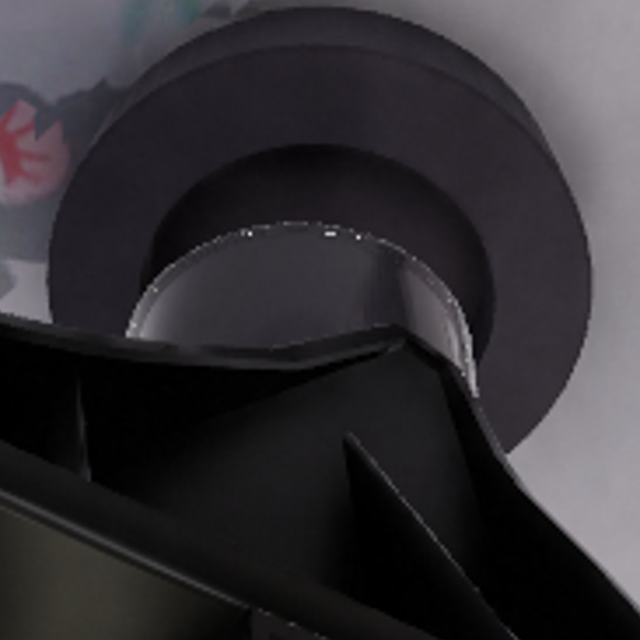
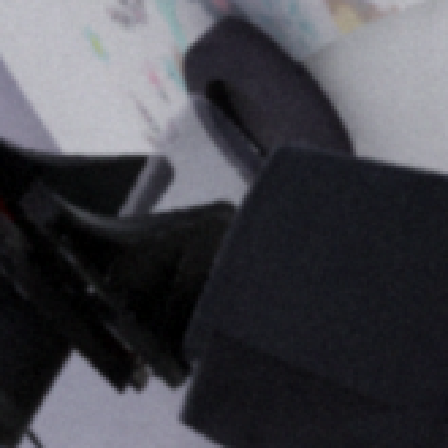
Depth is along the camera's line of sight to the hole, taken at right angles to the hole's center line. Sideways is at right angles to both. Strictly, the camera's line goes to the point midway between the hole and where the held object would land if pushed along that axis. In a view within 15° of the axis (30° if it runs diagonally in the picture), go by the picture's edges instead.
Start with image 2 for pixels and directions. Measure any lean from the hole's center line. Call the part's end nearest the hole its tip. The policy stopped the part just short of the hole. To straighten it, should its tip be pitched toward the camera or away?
Its tip should be pitched away from the camera.
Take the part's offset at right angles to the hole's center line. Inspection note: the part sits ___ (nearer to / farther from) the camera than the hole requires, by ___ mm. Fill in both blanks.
Farther from, 7.2 mm
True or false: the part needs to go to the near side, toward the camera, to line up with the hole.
True
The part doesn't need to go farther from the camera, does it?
No, it doesn't.
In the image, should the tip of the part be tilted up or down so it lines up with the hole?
down
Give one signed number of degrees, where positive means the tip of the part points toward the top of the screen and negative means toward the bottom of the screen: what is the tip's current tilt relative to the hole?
2
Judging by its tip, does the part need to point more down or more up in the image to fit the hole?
down
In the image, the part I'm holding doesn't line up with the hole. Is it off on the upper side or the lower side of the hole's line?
upper
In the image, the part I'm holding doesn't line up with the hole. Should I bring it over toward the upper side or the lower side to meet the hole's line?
lower
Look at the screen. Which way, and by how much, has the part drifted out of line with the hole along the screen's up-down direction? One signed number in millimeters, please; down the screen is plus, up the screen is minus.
-3.5 mm
